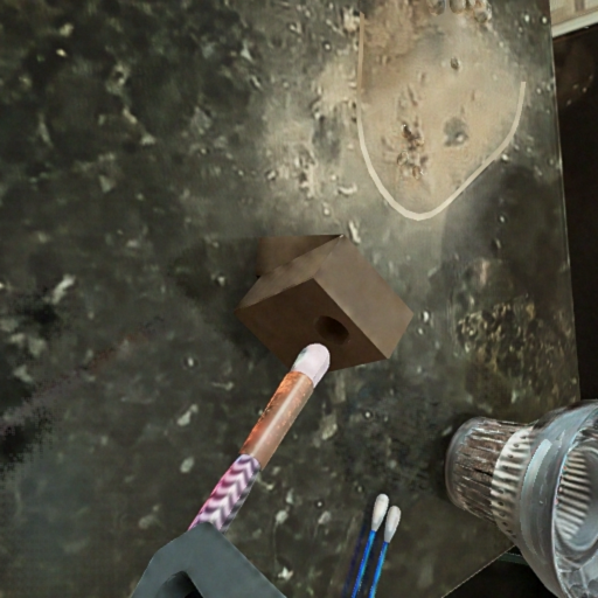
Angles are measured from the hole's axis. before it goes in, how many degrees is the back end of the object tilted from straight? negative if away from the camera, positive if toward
+11°
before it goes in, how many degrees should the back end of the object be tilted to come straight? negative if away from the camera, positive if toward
-11°
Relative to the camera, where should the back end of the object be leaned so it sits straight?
Away from the camera
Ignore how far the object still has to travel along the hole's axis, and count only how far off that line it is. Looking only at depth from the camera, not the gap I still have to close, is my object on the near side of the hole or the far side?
It's on the near side.
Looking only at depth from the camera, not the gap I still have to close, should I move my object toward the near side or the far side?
Toward the far side.
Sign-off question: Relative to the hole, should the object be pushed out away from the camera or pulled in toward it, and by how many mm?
Out away from the camera, 4 mm
